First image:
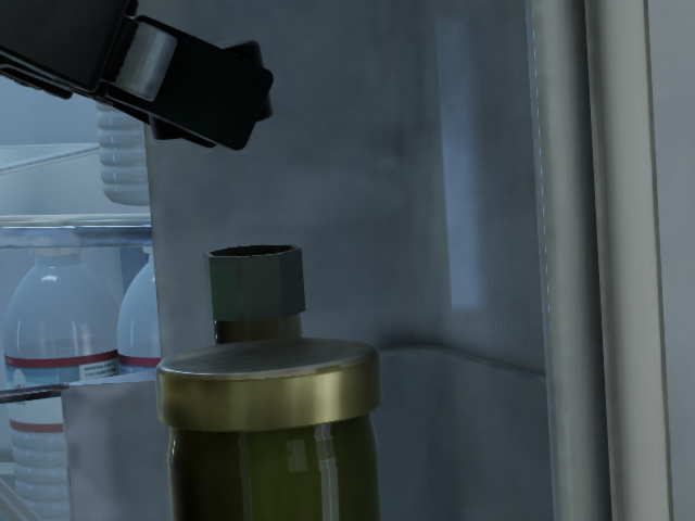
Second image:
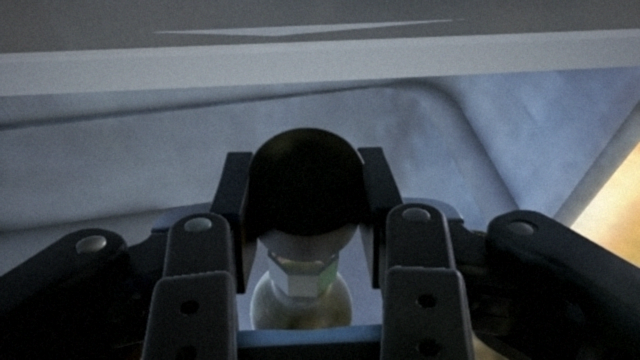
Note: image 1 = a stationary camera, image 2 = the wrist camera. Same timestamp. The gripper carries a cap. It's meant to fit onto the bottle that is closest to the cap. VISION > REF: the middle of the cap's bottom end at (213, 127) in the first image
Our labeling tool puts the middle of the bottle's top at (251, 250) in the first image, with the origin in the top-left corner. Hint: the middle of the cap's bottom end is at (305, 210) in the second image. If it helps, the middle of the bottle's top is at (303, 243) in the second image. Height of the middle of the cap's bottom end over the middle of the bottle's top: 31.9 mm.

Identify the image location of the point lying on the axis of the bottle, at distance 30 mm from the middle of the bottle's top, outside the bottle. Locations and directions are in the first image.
(244, 132)

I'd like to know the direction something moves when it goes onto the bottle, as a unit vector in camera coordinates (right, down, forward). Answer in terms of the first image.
[0.06, 0.99, 0.12]

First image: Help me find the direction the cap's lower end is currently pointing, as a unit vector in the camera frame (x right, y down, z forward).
[0.18, 0.97, 0.14]

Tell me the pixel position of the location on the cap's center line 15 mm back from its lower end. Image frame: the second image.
(306, 185)

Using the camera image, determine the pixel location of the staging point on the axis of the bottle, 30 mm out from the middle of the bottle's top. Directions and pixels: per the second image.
(304, 192)

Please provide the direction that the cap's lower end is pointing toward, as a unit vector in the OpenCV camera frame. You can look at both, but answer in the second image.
[-0.03, 0.49, 0.87]

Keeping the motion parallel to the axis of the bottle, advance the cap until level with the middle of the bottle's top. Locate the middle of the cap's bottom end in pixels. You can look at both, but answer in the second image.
(304, 264)

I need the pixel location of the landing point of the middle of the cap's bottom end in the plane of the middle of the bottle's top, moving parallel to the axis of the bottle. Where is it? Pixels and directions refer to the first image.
(221, 252)

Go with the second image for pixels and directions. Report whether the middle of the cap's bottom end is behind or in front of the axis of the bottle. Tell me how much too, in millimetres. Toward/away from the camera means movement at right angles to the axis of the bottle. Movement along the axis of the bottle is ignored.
7.8 mm in front

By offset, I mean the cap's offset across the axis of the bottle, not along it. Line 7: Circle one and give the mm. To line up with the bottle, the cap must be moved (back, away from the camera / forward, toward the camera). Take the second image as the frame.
Back, away from the camera, 7.8 mm

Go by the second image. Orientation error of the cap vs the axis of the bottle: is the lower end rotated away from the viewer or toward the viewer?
away

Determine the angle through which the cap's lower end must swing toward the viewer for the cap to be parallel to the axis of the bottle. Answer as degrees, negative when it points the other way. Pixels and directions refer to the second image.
7

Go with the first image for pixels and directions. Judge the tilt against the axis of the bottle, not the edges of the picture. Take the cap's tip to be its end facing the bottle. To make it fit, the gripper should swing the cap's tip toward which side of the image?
Left

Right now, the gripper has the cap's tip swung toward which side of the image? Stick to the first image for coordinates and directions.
Right
